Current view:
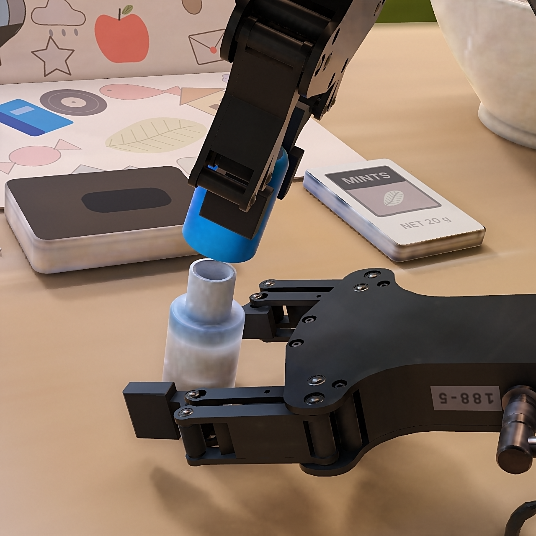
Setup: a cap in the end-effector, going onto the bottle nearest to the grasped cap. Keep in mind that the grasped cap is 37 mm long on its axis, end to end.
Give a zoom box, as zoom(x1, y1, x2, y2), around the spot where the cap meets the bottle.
zoom(150, 210, 260, 320)
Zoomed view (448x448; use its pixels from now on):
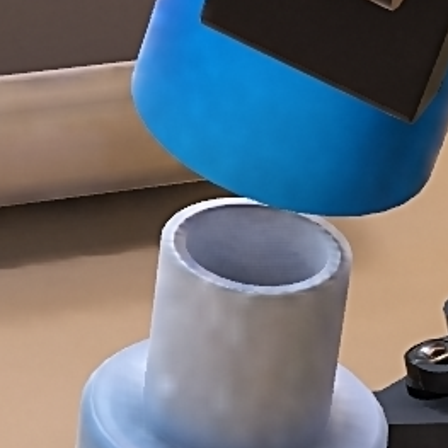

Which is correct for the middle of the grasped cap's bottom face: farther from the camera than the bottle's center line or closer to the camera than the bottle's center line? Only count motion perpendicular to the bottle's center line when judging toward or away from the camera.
Farther

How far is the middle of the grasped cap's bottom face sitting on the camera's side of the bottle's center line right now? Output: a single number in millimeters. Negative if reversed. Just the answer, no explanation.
-3.5

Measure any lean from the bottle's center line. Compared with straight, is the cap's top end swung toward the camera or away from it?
The top end is swung toward the camera.

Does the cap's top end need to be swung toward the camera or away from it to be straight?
The top end needs to be swung away from the camera.

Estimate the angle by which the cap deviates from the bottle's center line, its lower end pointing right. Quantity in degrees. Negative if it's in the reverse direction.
-10
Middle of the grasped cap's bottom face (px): (283, 119)
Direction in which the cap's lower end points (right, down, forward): [-0.31, 0.78, 0.54]
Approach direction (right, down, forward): [-0.14, 0.85, 0.51]
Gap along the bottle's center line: 10.4 mm
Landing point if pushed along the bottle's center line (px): (269, 227)
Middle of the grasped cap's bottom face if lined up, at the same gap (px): (271, 139)
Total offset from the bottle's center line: 3.5 mm
